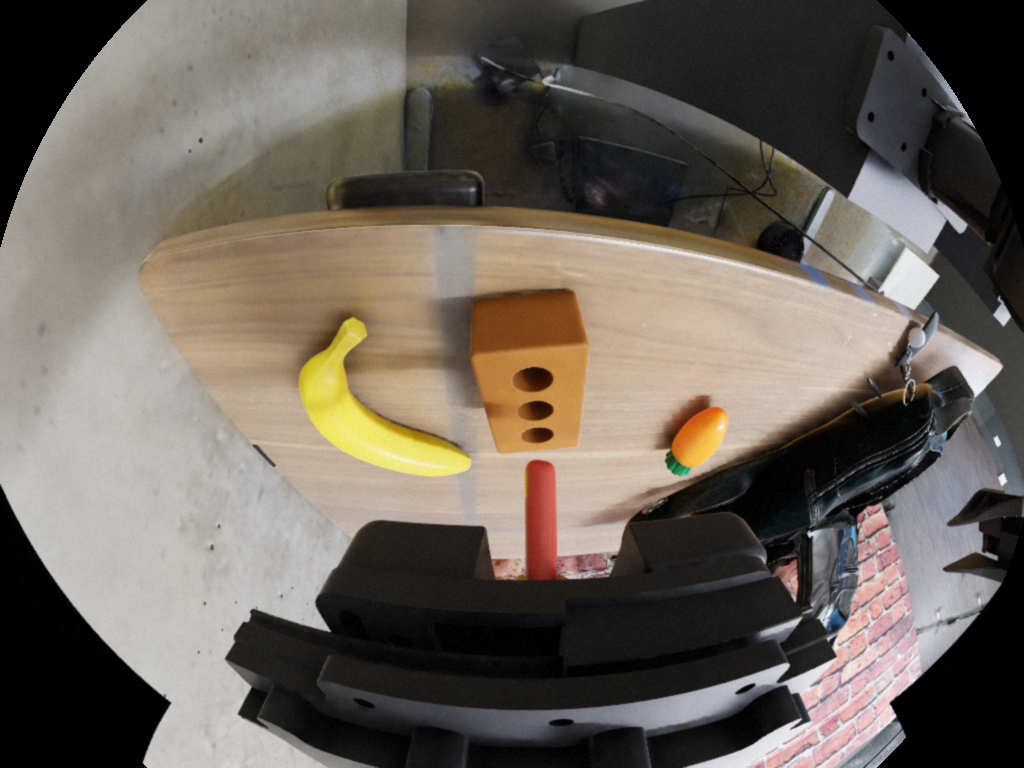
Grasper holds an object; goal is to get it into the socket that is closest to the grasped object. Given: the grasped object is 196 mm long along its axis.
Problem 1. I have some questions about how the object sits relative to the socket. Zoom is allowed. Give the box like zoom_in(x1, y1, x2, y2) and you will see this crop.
zoom_in(350, 330, 660, 640)
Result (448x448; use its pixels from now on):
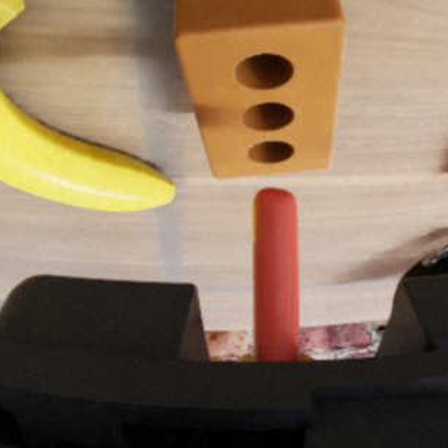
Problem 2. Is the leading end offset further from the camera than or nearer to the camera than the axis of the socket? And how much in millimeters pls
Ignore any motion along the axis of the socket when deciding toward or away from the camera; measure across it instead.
Nearer, 4.4 mm
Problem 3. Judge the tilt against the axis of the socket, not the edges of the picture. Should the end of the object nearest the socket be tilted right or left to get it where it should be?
left
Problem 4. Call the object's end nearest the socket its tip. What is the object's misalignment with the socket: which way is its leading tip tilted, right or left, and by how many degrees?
Right, 8 degrees
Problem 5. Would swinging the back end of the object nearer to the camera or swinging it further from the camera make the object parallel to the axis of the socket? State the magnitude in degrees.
Further, 1°
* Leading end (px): (274, 191)
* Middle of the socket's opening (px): (267, 117)
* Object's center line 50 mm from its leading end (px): (263, 337)
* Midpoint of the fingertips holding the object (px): (272, 364)
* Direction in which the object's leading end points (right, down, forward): [0.09, -0.78, 0.62]
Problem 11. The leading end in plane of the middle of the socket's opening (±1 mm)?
No
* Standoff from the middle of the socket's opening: 33.0 mm
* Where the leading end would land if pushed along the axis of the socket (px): (266, 111)
